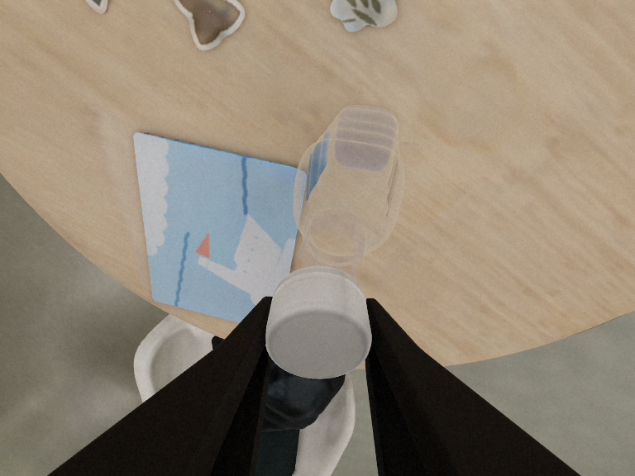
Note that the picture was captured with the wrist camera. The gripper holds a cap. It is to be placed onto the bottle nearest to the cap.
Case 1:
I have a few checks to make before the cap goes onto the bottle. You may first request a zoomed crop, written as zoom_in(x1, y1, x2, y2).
zoom_in(230, 200, 400, 370)
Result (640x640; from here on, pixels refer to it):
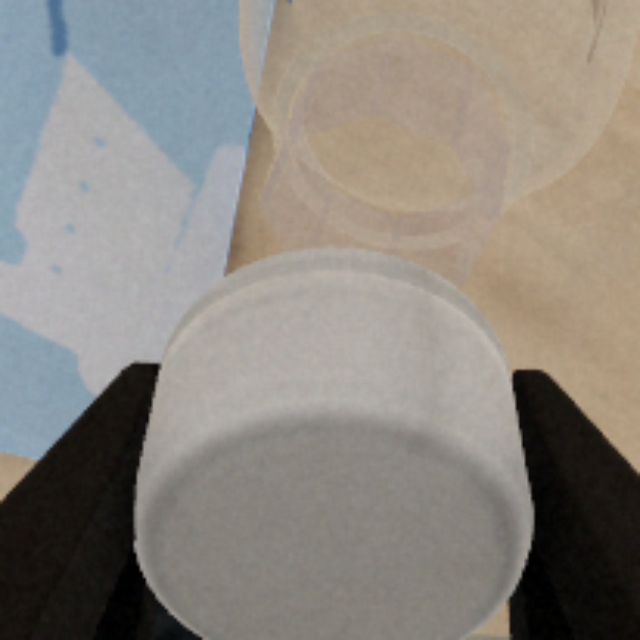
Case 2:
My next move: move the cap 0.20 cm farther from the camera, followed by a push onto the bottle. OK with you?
No. That move goes the wrong way. Tilt the cap's back end 10° left, pivoting on its leading end. Move the cap 0.20 cm closer to the camera. Then guide it straight on.
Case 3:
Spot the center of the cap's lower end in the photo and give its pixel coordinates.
(334,372)
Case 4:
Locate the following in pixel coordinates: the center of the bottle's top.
(376,210)
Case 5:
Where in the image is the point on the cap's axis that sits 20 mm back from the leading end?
(330,541)
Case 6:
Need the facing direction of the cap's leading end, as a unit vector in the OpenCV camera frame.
[0.02, -0.51, 0.86]
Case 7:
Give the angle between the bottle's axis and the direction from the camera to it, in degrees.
35°
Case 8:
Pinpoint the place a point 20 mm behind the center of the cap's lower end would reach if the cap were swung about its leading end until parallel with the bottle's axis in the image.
(288,537)
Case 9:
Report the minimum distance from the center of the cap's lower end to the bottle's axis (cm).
0.21 cm
